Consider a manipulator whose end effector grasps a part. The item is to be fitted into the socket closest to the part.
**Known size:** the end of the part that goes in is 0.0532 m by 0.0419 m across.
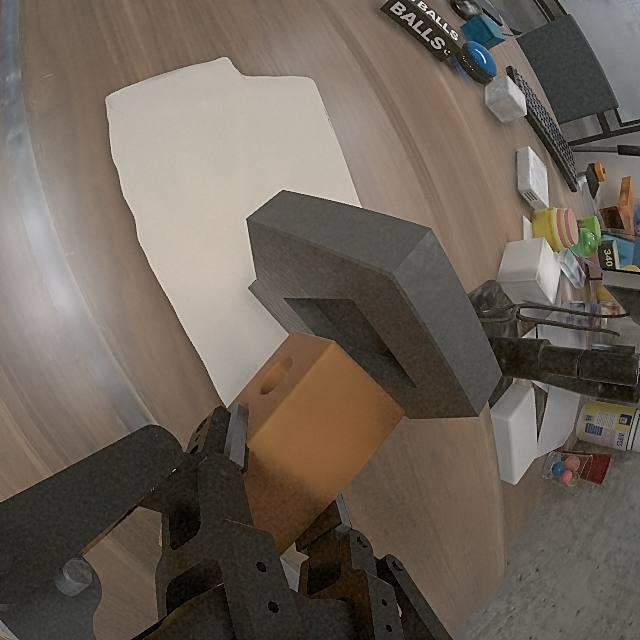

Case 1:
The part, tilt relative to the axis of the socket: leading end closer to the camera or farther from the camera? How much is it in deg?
Closer, 5 degrees
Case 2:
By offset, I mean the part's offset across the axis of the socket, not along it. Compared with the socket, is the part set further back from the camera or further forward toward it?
Further back
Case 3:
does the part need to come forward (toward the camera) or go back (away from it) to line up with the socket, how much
forward, 10.9 mm
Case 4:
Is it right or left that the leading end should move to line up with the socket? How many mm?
Left, 7.4 mm
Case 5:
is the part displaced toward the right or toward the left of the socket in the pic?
toward the right
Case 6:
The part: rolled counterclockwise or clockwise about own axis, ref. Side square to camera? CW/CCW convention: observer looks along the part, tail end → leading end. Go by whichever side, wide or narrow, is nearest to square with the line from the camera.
Clockwise
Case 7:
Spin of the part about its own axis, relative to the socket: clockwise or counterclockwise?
Counterclockwise
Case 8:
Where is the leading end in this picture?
[344, 366]
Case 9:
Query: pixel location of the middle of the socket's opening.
[343, 339]
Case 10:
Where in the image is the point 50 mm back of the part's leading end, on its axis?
[265, 455]
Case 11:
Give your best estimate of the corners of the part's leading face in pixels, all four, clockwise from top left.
[293, 329], [335, 339], [408, 412], [349, 382]
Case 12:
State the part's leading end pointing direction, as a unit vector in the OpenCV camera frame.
[0.65, -0.73, 0.20]
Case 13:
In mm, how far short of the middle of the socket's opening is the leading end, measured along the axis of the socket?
5.6 mm
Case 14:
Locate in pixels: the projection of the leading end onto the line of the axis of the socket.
[334, 349]
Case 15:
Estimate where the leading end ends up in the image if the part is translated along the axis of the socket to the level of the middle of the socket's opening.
[352, 356]
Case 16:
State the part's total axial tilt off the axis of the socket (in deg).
5 degrees
